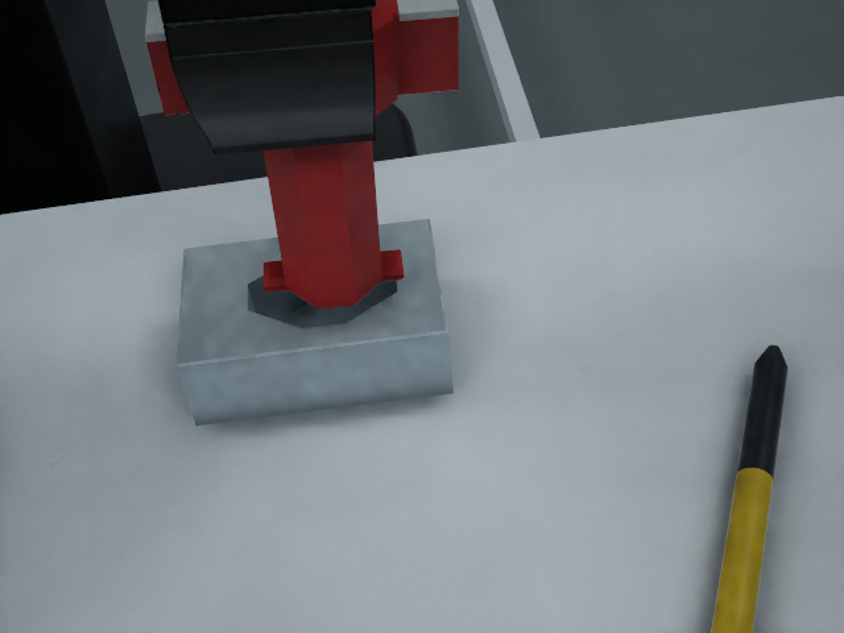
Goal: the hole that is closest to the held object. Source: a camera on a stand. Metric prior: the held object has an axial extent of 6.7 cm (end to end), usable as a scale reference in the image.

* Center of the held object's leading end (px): (334, 277)
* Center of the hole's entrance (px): (321, 287)
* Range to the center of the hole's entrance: 25.0 cm
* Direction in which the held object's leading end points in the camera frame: [0.02, 0.66, 0.75]
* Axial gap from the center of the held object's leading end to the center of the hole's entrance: 4.3 mm
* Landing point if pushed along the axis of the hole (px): (336, 291)
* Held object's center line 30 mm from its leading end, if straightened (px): (314, 165)
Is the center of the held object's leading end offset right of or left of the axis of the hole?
Right
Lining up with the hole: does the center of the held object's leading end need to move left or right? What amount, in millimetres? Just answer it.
Left, 3.0 mm
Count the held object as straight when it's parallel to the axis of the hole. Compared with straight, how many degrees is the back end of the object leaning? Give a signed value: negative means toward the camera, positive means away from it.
-4°
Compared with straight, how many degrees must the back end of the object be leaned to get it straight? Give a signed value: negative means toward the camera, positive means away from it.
+4°
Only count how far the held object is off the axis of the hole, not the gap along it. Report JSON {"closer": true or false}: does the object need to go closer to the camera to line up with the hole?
{"closer": false}
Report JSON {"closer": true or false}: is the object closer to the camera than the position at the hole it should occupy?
{"closer": true}
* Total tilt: 4 deg
